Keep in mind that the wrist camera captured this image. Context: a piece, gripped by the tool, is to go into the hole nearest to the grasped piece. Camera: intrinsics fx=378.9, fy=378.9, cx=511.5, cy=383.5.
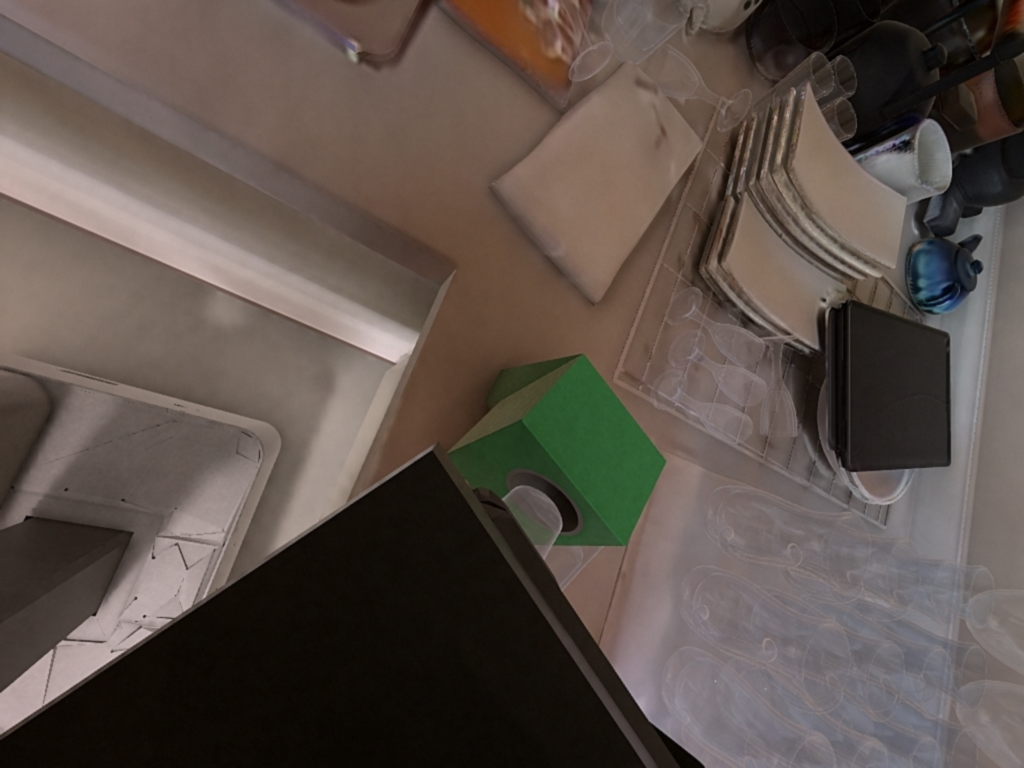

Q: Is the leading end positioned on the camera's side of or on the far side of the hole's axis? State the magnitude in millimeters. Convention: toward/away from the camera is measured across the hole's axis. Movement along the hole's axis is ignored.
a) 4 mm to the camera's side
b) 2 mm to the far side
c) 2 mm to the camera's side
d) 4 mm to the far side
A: d

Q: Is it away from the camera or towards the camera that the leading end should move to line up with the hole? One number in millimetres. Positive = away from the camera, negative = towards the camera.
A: -4

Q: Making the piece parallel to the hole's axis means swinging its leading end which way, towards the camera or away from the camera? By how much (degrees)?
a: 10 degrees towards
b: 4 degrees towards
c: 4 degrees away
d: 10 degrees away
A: a

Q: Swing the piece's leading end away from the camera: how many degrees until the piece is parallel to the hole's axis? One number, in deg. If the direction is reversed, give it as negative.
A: -10
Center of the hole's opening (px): [542, 502]
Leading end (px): [536, 509]
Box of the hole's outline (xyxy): [510, 472, 578, 531]
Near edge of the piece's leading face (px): [547, 494]
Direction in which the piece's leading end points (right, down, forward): [0.56, -0.40, 0.72]
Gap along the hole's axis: 2 mm
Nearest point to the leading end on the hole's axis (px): [539, 506]
